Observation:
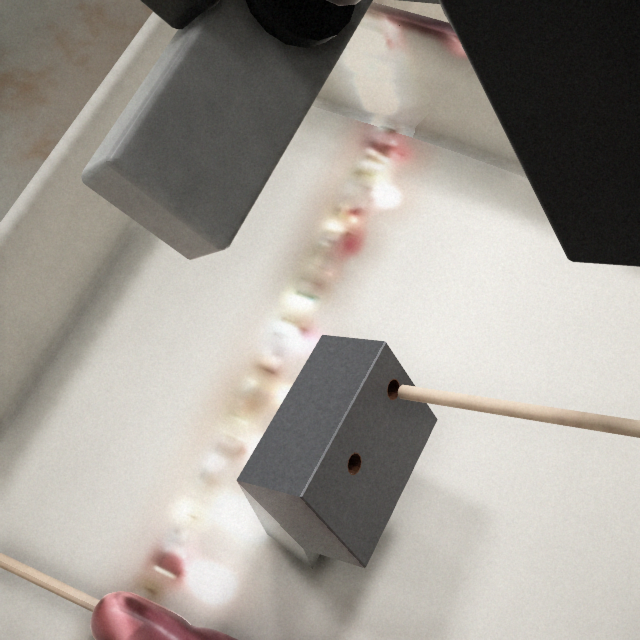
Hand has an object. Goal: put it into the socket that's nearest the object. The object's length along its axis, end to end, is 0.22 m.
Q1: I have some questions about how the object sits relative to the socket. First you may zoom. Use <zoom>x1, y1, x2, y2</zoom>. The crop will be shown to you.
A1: <zoom>380, 320, 500, 440</zoom>
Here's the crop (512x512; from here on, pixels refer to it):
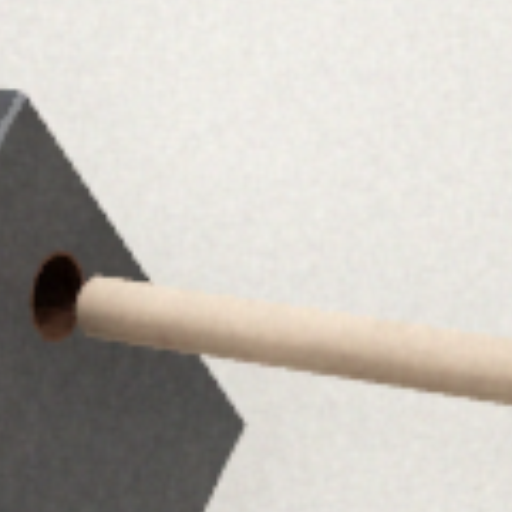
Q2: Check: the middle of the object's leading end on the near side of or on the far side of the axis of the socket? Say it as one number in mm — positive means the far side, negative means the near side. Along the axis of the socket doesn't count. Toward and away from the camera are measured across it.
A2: +2.2
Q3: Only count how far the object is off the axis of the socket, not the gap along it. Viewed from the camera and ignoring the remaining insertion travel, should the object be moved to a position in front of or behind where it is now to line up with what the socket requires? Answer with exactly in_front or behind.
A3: in_front
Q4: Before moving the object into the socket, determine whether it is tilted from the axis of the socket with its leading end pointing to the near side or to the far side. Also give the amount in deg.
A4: 1 degree to the near side
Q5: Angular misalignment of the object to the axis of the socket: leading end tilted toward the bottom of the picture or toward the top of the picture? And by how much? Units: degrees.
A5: 1 degree up
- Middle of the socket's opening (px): (57, 296)
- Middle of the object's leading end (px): (89, 305)
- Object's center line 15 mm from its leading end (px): (282, 337)
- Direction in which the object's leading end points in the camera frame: [-0.76, -0.08, 0.64]
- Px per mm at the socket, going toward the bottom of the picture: 15.1
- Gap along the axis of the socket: 1.1 mm
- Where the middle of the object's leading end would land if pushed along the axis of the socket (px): (75, 303)
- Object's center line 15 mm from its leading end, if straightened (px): (281, 334)
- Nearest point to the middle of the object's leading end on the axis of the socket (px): (71, 298)
